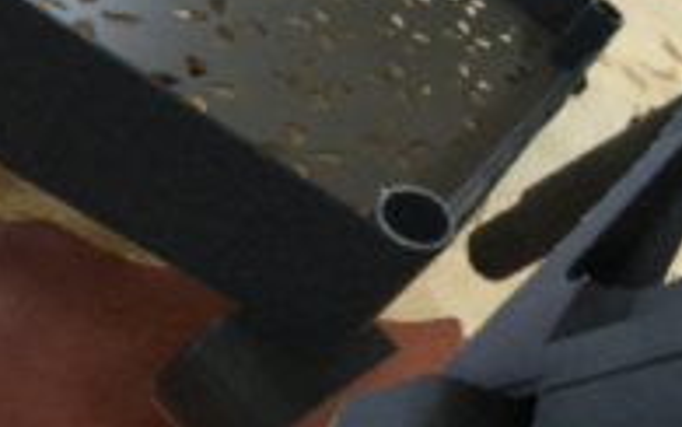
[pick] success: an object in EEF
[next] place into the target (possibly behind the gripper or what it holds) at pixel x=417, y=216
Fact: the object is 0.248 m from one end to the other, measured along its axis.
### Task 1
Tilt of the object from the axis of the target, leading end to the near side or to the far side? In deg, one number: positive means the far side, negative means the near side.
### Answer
7
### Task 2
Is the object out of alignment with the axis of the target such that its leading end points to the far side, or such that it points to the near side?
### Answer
Far side
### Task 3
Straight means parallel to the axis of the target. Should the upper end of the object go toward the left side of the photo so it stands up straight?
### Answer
Yes
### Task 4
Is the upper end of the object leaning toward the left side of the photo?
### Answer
No
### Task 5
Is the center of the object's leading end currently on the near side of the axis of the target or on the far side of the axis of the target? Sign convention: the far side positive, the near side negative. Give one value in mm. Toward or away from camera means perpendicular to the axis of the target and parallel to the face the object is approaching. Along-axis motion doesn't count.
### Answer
0.3
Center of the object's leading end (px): (491, 253)
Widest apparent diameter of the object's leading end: 61 px
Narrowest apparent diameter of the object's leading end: 49 px
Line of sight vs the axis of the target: 49°
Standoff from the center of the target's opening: 3.3 mm
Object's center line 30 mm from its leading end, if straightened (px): (574, 163)
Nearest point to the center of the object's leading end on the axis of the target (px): (425, 207)
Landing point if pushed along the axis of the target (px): (482, 262)
